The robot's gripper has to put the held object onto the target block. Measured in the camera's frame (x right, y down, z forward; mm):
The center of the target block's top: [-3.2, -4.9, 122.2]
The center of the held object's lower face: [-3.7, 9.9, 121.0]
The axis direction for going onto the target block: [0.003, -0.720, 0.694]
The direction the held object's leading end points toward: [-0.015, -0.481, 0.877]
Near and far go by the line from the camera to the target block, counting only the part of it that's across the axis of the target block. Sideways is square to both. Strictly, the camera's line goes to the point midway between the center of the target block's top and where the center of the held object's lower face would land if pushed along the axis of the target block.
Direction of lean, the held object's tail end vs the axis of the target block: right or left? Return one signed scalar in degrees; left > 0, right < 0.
-0.3

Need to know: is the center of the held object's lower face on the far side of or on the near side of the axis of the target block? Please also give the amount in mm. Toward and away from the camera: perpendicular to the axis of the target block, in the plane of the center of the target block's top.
Far side, 9 mm

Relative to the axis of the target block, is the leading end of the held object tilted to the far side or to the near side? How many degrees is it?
Far side, 17.3 deg
